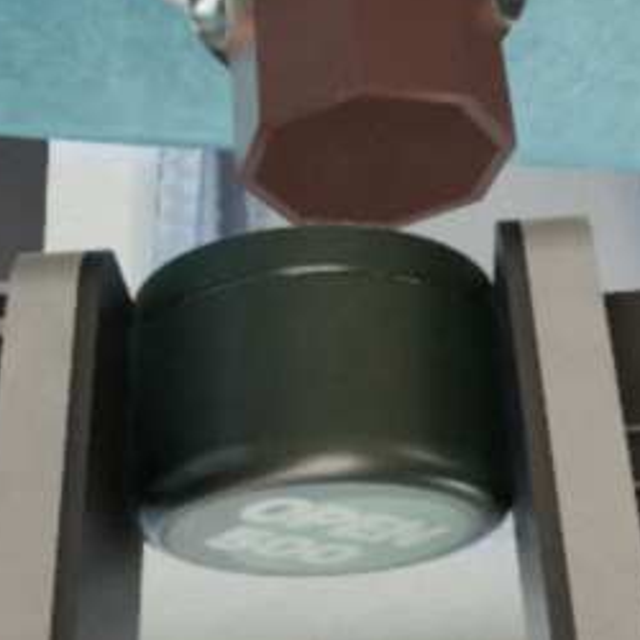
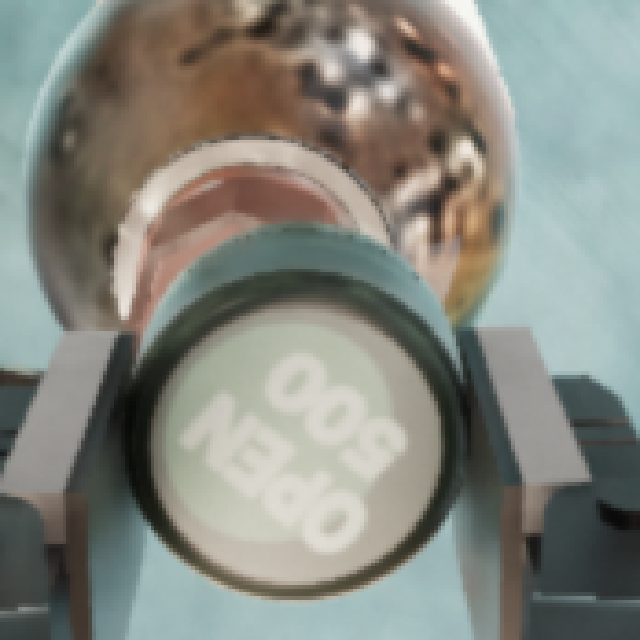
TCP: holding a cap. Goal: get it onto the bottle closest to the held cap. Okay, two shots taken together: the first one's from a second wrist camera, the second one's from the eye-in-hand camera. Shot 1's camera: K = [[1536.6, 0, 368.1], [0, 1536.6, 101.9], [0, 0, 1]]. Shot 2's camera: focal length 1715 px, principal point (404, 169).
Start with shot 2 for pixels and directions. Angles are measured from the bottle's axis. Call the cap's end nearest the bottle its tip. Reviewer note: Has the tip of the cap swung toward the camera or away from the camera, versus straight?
The tip has swung 2° away from the camera.

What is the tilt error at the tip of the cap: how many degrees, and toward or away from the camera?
2° away from the camera

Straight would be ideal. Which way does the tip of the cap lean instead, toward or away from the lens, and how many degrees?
Away from the lens, 2°

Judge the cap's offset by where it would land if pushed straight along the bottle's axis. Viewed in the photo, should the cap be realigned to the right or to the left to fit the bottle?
Left
